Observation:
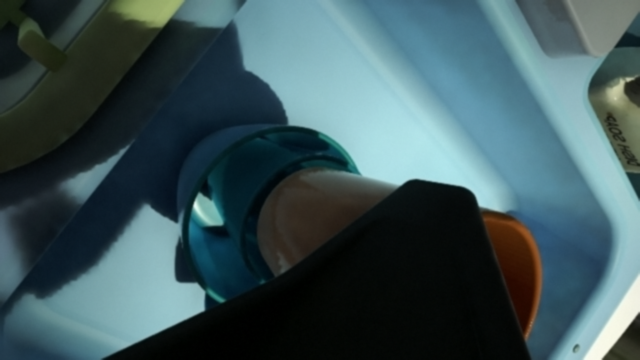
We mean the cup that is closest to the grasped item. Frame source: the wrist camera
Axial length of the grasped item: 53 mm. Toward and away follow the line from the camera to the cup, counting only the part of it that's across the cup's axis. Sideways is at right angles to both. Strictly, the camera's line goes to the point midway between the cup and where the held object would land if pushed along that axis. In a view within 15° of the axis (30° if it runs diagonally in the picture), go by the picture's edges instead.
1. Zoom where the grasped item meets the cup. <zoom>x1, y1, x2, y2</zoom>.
<zoom>110, 40, 420, 350</zoom>
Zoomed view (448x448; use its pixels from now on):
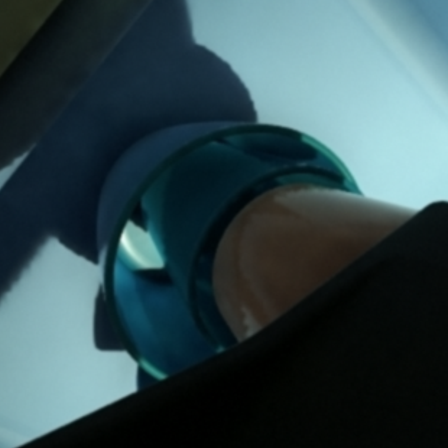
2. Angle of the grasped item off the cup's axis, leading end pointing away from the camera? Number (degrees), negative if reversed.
-0.9
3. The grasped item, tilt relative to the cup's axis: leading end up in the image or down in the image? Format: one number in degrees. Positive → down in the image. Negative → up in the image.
1.4
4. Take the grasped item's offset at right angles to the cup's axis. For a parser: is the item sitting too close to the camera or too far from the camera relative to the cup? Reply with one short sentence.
It is too close to the camera.
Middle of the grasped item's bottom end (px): (288, 262)
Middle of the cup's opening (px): (292, 271)
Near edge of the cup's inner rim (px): (221, 216)
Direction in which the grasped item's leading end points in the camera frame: [-0.50, -0.26, 0.83]
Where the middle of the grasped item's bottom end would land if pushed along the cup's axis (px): (278, 255)
